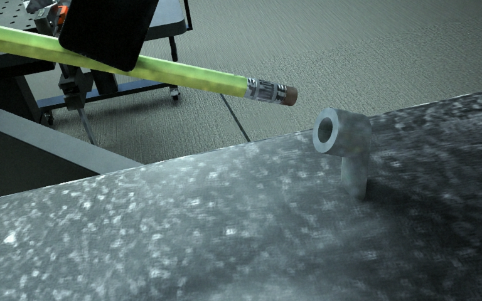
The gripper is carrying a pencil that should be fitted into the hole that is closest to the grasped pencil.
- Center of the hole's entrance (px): (325,130)
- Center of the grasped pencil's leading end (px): (293,97)
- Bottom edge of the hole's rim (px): (322,142)
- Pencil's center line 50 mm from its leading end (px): (154,69)
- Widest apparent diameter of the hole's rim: 26 px
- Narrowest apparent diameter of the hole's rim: 14 px
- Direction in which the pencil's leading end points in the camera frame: [0.93, 0.13, 0.35]
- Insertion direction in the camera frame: [0.92, 0.15, 0.37]
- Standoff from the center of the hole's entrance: 15.5 mm
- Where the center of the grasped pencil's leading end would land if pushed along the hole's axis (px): (330,105)
